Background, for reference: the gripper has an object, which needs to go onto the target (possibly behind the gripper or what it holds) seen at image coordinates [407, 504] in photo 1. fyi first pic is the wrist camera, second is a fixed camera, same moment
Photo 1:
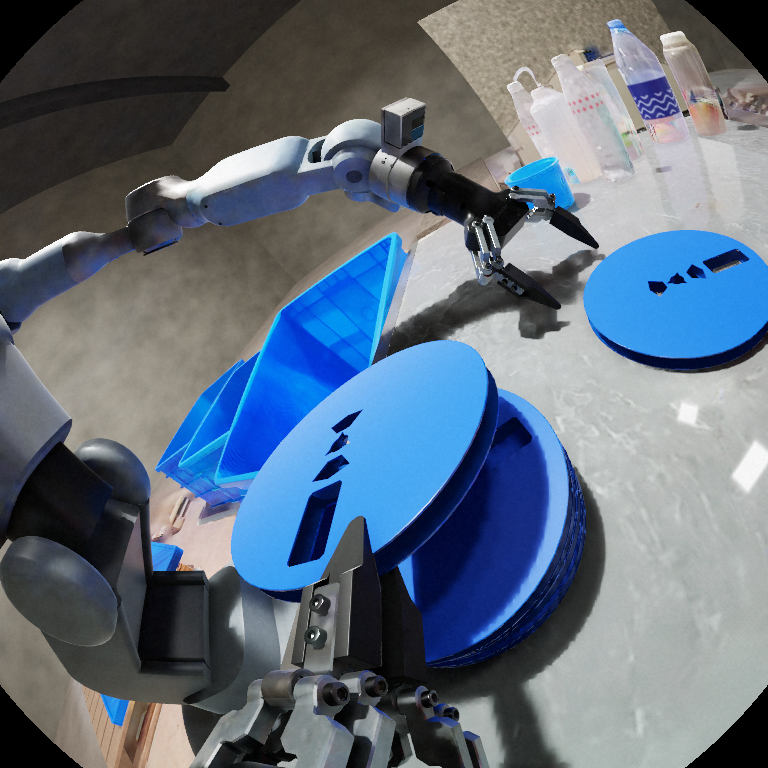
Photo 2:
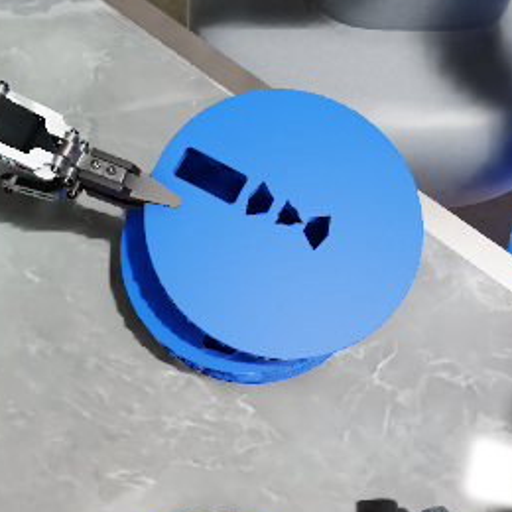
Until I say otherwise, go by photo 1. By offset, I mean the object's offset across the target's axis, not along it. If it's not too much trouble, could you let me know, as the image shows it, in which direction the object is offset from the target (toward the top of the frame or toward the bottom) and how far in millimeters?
Toward the top of the frame, 1 mm

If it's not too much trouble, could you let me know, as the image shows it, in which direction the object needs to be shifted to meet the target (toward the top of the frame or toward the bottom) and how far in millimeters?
Toward the bottom of the frame, 1 mm

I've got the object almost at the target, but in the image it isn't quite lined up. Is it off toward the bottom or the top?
top

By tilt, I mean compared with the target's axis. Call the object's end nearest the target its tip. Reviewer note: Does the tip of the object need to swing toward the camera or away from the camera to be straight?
The tip needs to swing 7° away from the camera.

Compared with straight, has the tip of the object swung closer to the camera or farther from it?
closer

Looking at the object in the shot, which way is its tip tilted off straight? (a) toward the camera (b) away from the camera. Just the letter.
a

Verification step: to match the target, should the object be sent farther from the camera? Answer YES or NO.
NO

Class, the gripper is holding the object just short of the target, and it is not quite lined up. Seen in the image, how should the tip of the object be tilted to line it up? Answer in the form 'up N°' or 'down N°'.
up 5°

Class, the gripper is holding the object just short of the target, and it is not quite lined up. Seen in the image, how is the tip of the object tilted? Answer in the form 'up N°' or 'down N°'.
down 5°

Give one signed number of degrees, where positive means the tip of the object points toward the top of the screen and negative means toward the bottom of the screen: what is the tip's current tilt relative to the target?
-5
